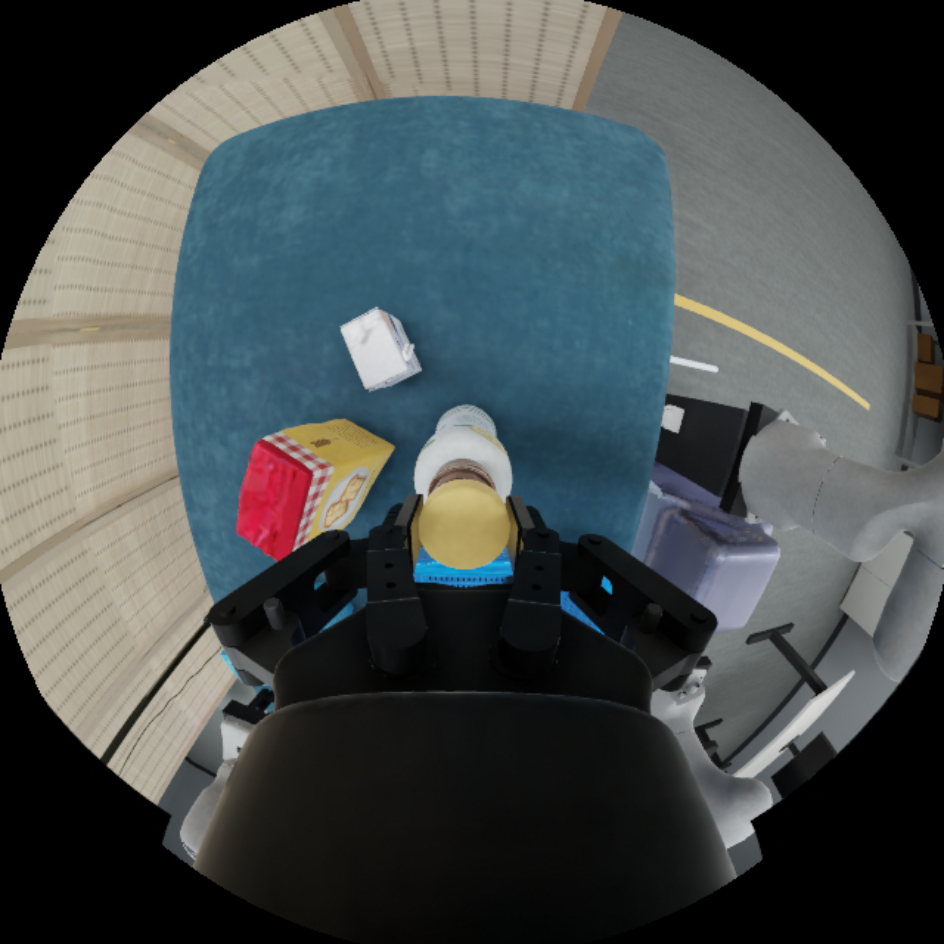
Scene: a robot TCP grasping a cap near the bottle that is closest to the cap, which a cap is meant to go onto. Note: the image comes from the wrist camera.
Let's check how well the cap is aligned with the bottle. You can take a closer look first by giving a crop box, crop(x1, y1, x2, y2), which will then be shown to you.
crop(390, 440, 540, 590)
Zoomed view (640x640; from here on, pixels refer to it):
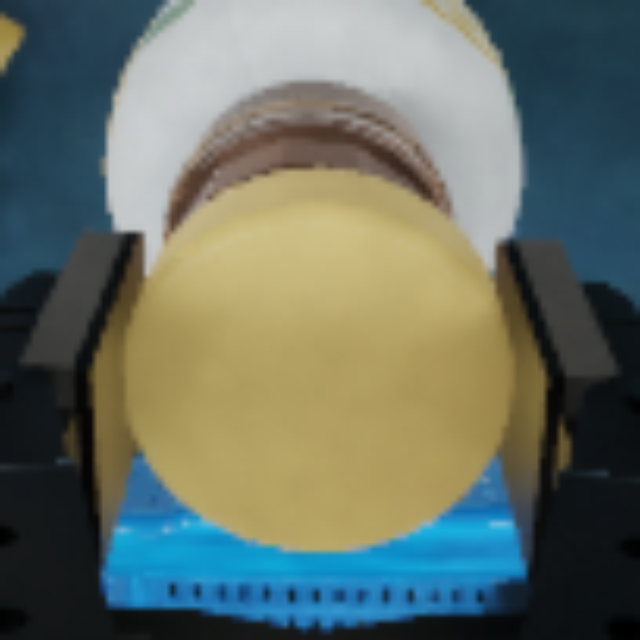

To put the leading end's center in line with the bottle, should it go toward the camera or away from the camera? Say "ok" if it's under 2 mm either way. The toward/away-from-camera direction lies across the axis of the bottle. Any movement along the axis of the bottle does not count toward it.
away

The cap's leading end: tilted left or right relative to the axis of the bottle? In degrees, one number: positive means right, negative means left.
0

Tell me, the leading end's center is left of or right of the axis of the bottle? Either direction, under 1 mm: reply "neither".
right

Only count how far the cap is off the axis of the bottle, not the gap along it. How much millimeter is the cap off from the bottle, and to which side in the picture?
1.7 mm to the right

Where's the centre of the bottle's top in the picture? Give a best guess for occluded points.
(306, 295)

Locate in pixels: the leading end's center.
(319, 337)

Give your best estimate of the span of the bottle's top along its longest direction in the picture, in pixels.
278

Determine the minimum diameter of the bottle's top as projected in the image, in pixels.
253

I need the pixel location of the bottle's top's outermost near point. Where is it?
(312, 162)

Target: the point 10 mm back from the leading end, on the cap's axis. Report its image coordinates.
(317, 378)

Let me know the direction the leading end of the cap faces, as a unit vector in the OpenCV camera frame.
[0.00, -0.30, 0.96]

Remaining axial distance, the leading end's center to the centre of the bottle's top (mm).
18.8 mm

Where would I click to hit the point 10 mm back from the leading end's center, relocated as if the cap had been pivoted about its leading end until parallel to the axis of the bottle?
(318, 378)

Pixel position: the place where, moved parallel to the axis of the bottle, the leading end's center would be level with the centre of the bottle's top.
(321, 272)
